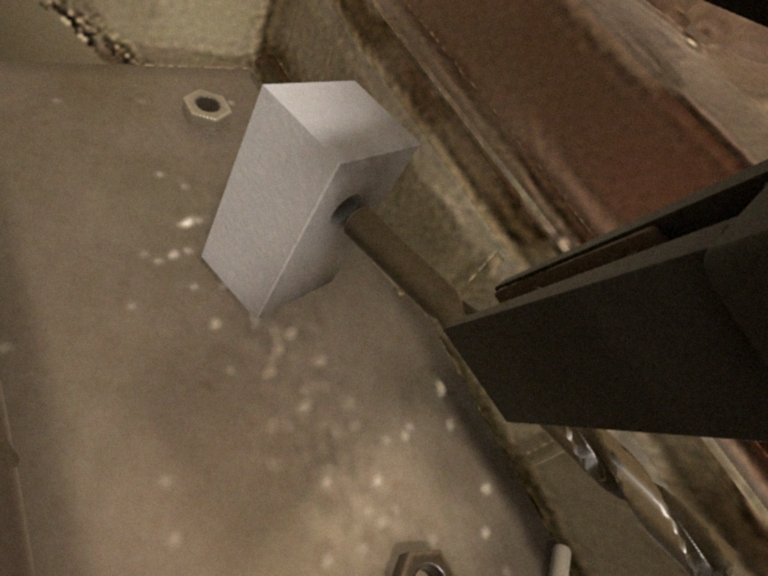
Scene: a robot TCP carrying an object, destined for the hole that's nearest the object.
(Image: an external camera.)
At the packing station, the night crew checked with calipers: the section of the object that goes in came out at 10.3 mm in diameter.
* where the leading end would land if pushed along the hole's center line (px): (351, 215)
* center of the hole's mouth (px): (345, 209)

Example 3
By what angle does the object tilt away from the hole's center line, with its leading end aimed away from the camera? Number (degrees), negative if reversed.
+7

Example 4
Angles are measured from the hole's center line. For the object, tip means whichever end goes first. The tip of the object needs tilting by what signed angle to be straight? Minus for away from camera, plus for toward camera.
+7°

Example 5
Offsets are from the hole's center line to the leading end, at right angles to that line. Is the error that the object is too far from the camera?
Yes

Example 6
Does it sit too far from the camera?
Yes.
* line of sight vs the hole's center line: 69°
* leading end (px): (356, 219)
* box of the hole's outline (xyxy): [330, 193, 360, 224]
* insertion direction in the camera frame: [-0.67, -0.71, 0.19]

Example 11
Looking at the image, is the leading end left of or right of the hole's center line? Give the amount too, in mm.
0 mm

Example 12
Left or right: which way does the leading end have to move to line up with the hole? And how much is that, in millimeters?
0 mm
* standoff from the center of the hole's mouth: 2 mm
